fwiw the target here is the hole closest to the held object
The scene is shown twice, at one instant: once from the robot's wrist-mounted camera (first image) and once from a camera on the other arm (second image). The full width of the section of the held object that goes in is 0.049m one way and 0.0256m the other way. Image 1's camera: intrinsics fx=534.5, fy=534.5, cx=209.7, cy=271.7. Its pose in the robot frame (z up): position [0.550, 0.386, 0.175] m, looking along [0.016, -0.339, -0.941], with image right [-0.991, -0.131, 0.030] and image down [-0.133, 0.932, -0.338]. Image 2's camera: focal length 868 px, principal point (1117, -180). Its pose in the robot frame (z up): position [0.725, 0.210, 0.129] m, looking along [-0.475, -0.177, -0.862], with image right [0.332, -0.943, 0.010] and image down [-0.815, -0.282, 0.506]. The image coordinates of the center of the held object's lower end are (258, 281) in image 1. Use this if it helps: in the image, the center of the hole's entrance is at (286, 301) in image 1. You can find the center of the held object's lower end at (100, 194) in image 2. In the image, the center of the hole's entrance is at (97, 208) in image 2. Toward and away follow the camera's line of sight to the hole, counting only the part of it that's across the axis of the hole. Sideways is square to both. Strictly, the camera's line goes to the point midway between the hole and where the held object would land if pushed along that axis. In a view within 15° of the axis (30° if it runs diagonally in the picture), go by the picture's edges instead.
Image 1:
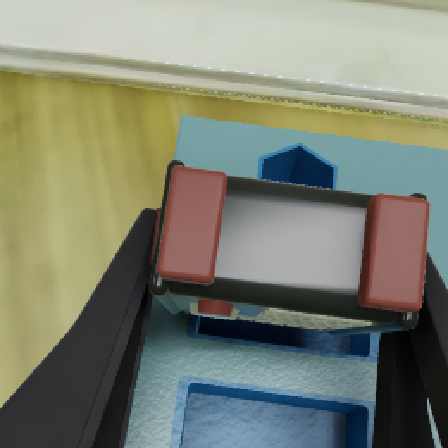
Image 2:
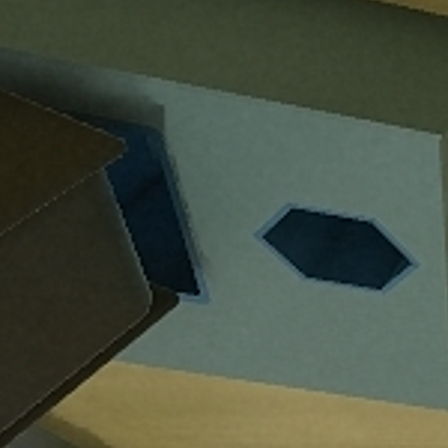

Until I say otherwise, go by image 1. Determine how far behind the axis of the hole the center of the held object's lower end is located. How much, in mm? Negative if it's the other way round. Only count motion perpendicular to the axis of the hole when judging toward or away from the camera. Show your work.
Image 1: leading end at (258, 281), hole at (286, 301)
Image 2: leading end at (100, 194), hole at (97, 208)
Let g be the gap along the axis, d the offset away from image 1's camera, and s the offset to the right in image 1
s ≈ -9.8 mm
In image 1 it looks 1.0 mm out along the axis: 0.33 g + 0.94 d + 0.09 s = 1.0
In image 2 it looks -1.8 mm out along the axis: 0.91 g - 0.11 d + 0.39 s = -1.8
Solving: g = 2.4 mm, d = 1.2 mm
So: 1.2
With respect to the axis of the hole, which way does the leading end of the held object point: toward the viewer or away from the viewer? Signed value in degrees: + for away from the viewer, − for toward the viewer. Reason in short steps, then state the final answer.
If it were straight, the held object would be seen about 20° from end-on
It's seen about 9° from end-on
Its tail end leans 20 - 9 = 11° toward the viewer, so its leading end points away from the viewer
So: 11
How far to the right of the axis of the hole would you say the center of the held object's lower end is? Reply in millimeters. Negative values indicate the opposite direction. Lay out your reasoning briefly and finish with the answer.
Leading end at (258, 281), hole at (286, 301)
Gap along the axis ≈ 2.4 mm
Pushed straight in, it lands at (257, 283)
Its miss has a component of 33.8 px to the left
Scale that way ≈ 3.43 px/mm
Offset = 33.8 / 3.43 = 9.9 mm
So: -9.9
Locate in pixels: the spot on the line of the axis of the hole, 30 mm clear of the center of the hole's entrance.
(307, 265)
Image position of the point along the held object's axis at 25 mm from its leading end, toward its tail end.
(268, 268)
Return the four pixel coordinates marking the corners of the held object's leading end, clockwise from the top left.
(182, 228), (344, 250), (336, 335), (170, 312)
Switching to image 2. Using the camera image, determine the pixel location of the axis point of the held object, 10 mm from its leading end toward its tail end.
(27, 243)
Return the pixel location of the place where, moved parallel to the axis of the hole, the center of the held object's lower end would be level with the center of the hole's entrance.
(113, 182)
